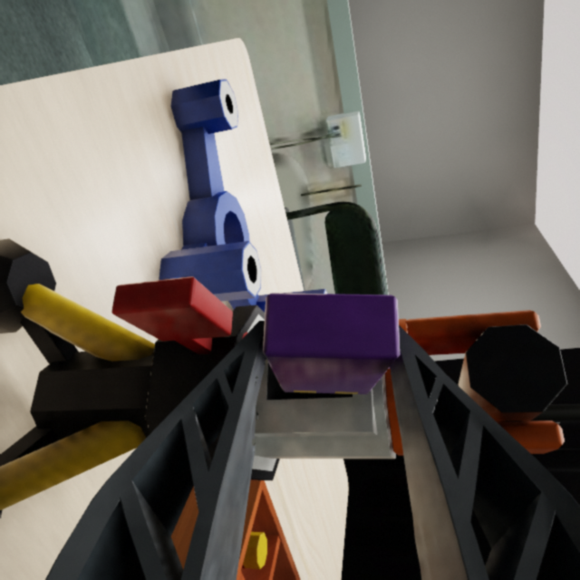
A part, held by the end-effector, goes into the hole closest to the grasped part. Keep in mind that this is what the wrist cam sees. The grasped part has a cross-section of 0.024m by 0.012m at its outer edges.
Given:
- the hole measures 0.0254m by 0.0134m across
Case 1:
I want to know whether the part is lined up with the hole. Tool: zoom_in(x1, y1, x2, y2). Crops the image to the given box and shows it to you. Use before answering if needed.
zoom_in(150, 210, 420, 480)
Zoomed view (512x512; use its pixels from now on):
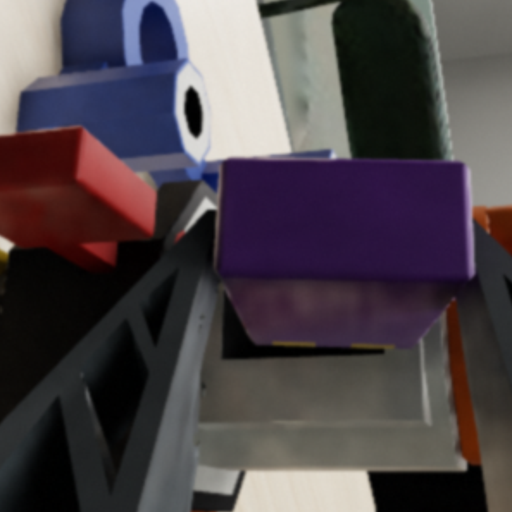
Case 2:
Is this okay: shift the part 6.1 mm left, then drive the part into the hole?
Not yet. Tilt the part's rear end 13 degrees left and 3 degrees up in the image, pivoting on its leading end. Then make that move, and push it straight in.
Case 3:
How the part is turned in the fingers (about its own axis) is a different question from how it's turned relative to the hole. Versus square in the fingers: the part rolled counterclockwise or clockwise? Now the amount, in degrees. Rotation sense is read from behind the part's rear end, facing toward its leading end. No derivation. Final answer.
0 degrees
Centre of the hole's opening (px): (300, 313)
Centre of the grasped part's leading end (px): (333, 306)
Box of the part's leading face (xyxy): [249, 263, 417, 350]
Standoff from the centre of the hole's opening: 4.8 mm
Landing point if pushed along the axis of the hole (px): (340, 313)
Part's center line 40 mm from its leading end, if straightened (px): (253, 221)
